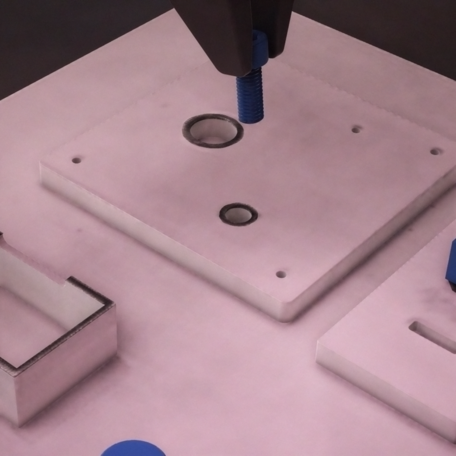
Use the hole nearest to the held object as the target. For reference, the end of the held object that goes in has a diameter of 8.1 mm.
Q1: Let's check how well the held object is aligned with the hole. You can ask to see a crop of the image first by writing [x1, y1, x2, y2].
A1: [120, 40, 370, 290]
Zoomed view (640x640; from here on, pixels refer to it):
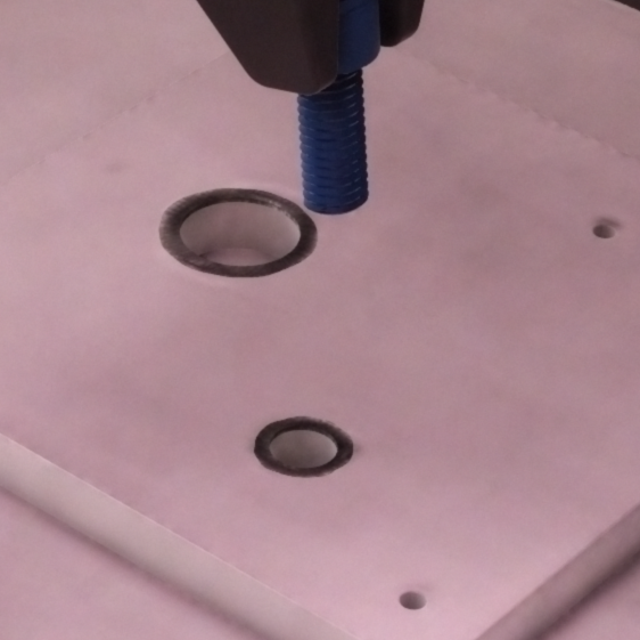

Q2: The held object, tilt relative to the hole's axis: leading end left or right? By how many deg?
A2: right, 6°

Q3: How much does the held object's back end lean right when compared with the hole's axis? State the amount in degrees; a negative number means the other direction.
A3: -6

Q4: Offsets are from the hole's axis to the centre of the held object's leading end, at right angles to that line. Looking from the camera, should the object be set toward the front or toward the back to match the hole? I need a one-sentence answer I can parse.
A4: It should be set toward the front.

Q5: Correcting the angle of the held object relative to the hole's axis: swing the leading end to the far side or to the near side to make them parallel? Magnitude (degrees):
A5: far side, 5°

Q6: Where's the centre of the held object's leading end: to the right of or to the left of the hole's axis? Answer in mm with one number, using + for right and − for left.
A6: 2.4

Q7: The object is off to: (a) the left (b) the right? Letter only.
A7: b
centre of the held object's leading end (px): (336, 200)
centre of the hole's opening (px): (303, 446)
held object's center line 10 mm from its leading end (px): (332, 128)
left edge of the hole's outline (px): (268, 444)
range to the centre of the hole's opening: 41.0 cm
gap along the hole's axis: 34.2 mm
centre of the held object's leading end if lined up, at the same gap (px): (315, 227)
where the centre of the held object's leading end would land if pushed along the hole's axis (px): (323, 418)
